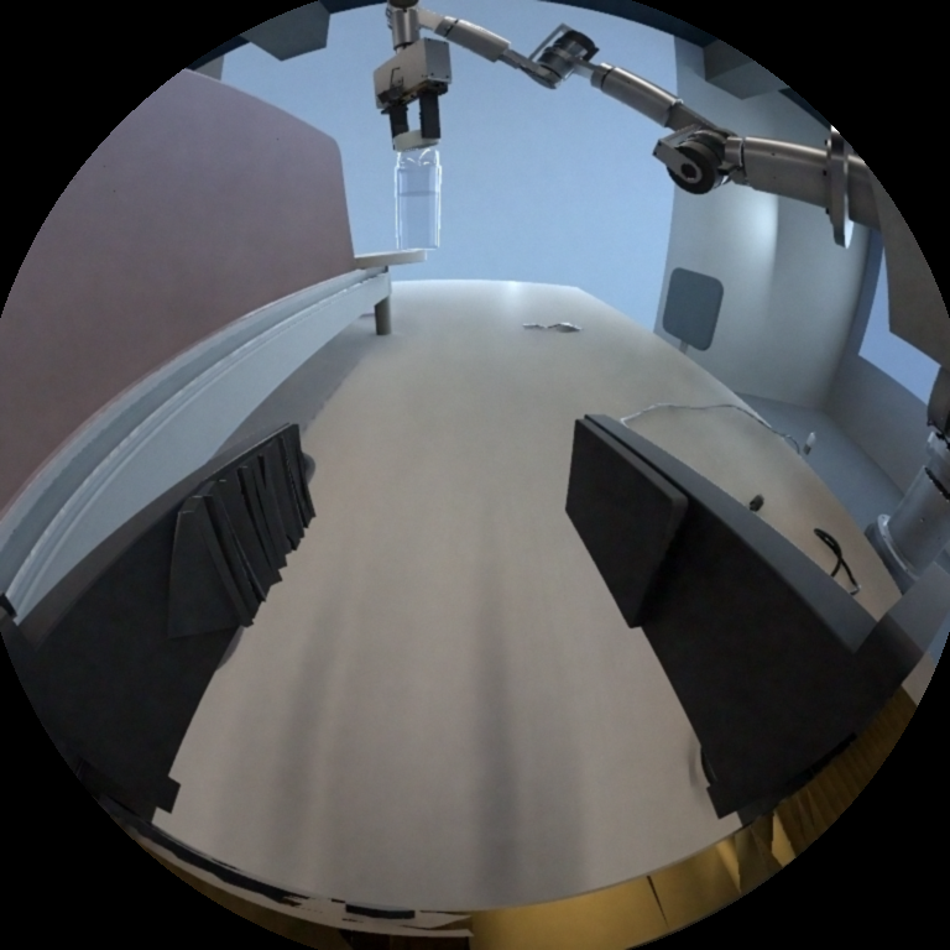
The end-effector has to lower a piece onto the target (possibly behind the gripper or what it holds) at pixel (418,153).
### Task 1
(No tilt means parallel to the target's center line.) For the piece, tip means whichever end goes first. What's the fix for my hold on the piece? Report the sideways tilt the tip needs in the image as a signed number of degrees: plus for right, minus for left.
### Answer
-12.6°
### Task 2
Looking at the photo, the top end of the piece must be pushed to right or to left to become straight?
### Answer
right
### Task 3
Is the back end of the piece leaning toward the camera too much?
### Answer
Yes
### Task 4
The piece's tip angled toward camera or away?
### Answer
away
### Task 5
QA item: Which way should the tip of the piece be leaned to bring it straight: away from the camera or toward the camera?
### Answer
The tip should be leaned 8.7° toward the camera.
